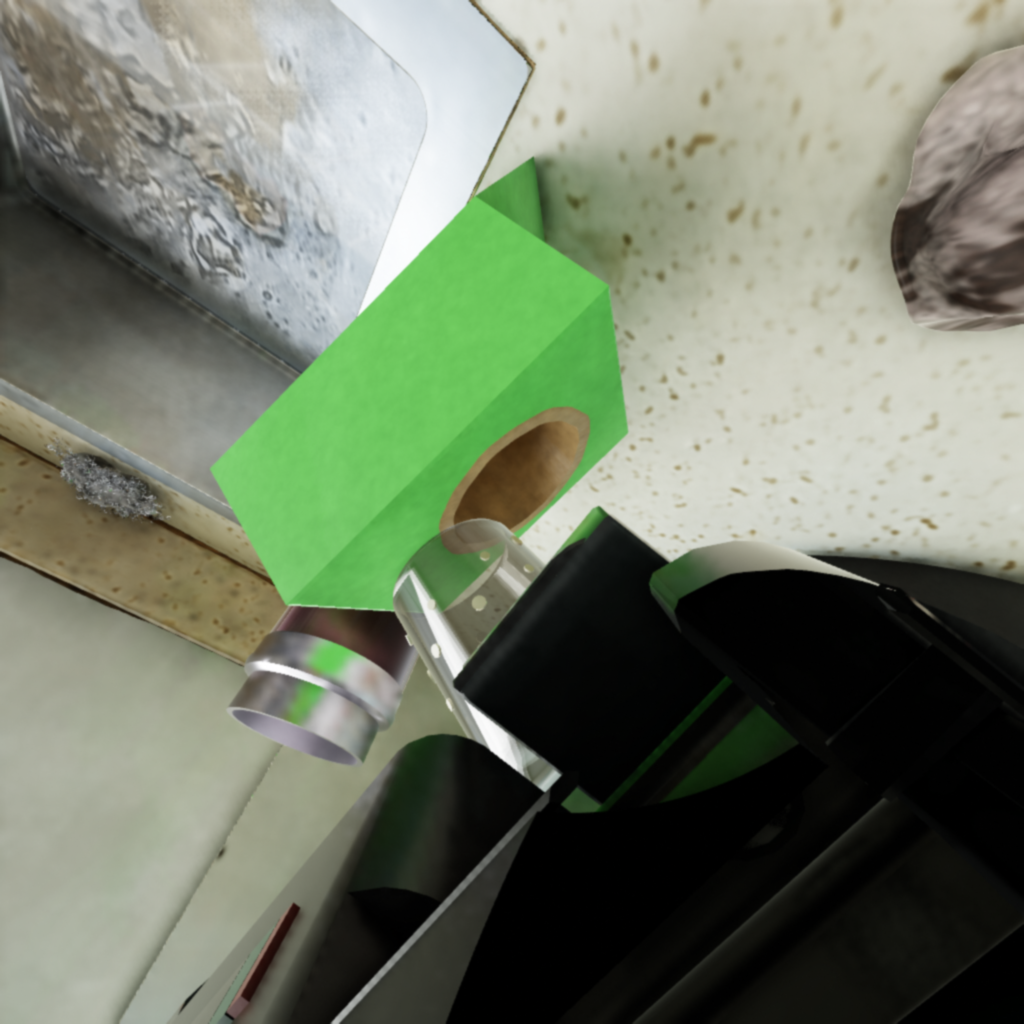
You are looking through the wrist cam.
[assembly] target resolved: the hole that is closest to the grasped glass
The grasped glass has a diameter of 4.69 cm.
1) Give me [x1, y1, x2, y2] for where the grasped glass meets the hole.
[190, 390, 640, 840]
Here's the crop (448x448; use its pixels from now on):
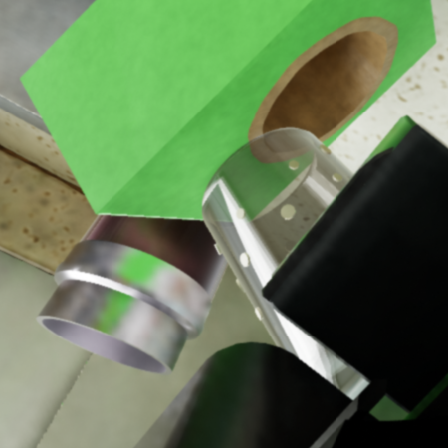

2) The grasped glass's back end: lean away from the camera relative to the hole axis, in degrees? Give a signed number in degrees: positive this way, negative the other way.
-10

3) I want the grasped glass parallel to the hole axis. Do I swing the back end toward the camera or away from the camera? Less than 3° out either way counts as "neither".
Away

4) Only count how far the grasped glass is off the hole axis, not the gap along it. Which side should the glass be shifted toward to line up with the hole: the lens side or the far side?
the lens side

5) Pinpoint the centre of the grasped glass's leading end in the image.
(262, 179)

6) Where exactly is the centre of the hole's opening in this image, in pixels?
(328, 96)

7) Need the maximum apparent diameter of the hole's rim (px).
160 px

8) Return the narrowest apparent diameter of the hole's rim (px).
68 px

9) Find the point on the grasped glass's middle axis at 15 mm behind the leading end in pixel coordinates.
(288, 212)

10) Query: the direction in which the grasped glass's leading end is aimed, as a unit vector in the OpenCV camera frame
[-0.60, -0.59, 0.53]

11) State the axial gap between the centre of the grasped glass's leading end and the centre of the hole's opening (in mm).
4.3 mm

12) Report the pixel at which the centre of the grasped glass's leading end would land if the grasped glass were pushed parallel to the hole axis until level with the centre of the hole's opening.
(254, 169)
